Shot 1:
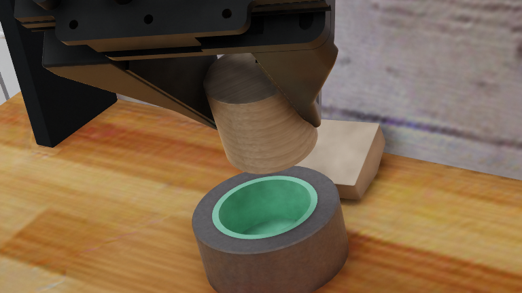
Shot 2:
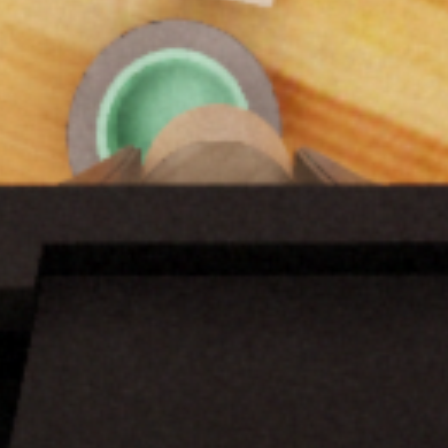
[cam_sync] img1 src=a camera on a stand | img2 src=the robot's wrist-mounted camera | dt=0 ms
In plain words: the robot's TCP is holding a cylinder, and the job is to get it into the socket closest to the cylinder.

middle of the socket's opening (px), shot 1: (264, 206)
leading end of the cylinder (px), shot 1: (271, 142)
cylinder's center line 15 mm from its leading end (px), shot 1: (261, 107)
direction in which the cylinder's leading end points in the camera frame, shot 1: [0.23, 0.74, 0.63]
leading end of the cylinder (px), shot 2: (217, 183)
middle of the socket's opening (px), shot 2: (174, 129)
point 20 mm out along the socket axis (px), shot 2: (168, 136)
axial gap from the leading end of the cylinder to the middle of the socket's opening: 0.031 m
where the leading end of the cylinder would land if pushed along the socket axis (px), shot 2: (218, 165)
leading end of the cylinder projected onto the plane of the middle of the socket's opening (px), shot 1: (289, 219)
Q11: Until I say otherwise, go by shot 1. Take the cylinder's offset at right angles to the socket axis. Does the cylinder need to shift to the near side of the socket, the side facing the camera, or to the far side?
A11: far
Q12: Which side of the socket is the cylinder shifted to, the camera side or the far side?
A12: The camera side, 11 mm.
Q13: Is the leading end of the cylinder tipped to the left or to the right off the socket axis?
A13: right
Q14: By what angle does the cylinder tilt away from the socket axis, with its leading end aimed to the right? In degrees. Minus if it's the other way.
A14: 3
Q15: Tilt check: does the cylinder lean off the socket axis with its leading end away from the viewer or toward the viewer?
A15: away
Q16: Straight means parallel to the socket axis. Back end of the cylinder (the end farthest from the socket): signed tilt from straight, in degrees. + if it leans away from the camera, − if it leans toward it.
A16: -9°
